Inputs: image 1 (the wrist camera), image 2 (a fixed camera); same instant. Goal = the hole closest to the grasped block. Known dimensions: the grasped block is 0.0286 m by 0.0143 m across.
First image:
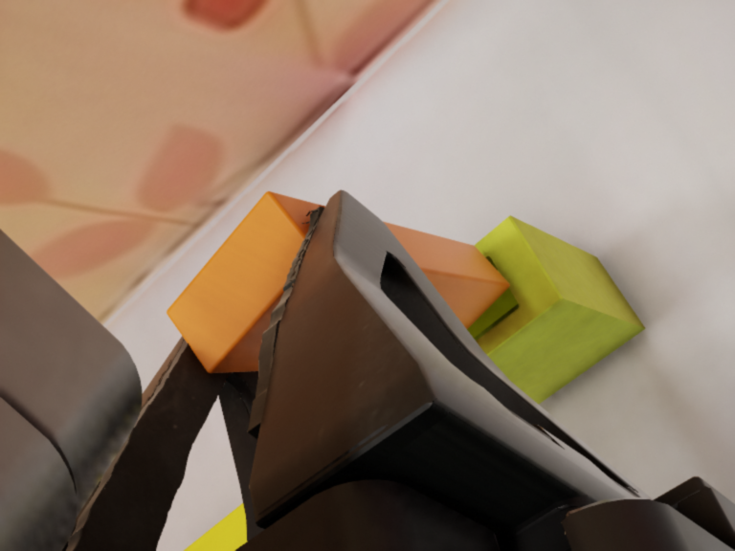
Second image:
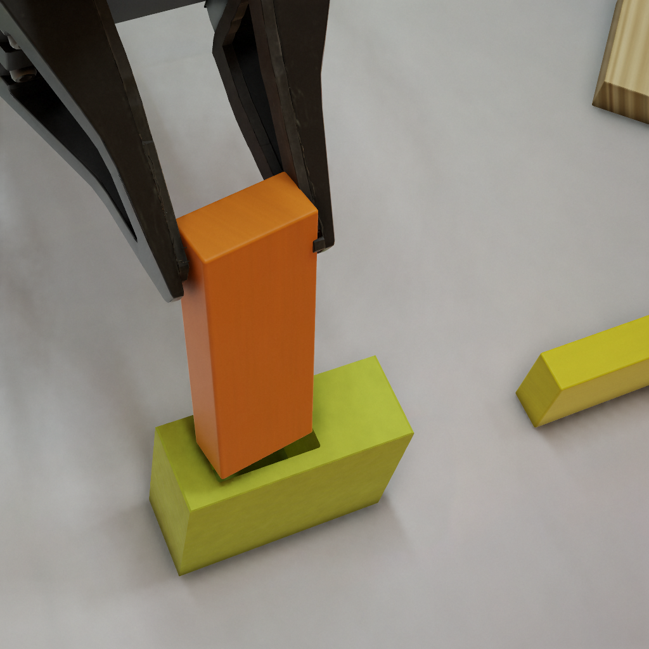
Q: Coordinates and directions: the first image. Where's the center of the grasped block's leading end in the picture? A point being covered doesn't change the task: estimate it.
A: (453, 304)
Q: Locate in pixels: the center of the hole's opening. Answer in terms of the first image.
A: (458, 316)
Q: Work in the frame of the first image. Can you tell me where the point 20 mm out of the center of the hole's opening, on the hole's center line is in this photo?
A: (414, 304)
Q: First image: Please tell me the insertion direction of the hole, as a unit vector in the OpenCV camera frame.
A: [0.60, 0.18, 0.78]
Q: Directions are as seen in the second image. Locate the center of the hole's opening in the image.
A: (258, 438)
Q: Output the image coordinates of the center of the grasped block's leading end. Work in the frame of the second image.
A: (254, 437)
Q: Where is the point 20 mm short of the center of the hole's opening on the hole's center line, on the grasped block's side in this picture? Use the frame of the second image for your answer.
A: (267, 407)
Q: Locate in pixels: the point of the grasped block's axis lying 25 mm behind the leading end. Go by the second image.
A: (252, 384)
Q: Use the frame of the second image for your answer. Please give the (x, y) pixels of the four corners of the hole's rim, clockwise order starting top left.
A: (196, 430), (298, 396), (321, 446), (218, 482)
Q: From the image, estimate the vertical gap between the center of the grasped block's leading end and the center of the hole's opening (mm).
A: 5 mm
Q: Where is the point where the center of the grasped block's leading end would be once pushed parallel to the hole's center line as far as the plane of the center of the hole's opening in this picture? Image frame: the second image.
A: (252, 444)
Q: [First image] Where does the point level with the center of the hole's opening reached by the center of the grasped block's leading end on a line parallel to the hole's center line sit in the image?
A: (463, 307)
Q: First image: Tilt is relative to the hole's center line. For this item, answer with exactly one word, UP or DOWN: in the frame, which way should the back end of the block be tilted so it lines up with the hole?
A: UP
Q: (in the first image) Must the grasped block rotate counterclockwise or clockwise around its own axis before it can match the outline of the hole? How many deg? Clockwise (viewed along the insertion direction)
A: clockwise, 8.1°
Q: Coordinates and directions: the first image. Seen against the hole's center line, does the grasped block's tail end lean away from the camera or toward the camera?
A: toward
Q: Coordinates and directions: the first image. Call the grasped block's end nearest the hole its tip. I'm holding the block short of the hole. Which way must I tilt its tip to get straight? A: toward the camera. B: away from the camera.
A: A
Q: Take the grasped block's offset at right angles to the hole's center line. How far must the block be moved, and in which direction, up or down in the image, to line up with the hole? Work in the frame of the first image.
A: 2 mm down
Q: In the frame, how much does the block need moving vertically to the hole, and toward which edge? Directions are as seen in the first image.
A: 2 mm, toward the bottom edge
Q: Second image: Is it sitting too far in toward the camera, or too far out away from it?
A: Too far in toward the camera
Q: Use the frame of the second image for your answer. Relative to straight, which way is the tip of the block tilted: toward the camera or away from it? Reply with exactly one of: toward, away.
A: toward
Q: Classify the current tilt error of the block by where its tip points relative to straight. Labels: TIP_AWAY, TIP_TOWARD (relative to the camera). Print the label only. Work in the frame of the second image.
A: TIP_TOWARD
